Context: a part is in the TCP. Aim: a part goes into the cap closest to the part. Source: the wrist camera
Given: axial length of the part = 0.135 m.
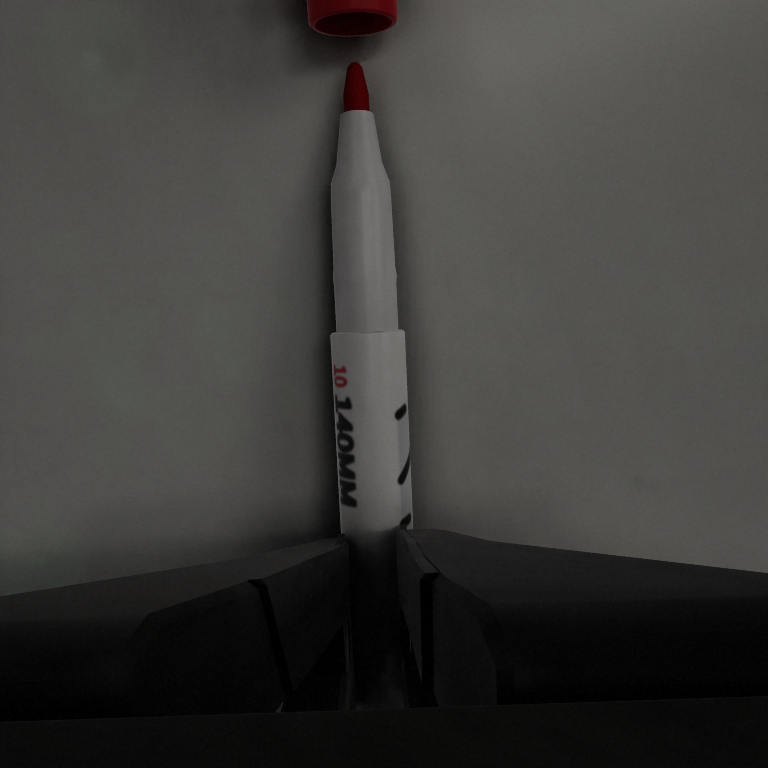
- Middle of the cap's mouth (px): (353, 24)
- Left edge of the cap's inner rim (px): (314, 26)
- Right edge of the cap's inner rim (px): (392, 22)
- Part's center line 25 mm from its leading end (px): (364, 255)
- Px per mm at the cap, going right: 8.2
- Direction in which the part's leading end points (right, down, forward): [-0.05, -0.99, -0.10]
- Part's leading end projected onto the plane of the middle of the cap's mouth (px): (352, 37)
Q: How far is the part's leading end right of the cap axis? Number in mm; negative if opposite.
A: 0
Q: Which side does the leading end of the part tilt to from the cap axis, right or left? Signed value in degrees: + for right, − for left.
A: 0
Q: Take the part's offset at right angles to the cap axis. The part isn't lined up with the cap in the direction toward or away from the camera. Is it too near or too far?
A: Too far
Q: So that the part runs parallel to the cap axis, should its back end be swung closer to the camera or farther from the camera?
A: Farther
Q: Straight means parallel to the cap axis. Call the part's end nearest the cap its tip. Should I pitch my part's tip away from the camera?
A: No.
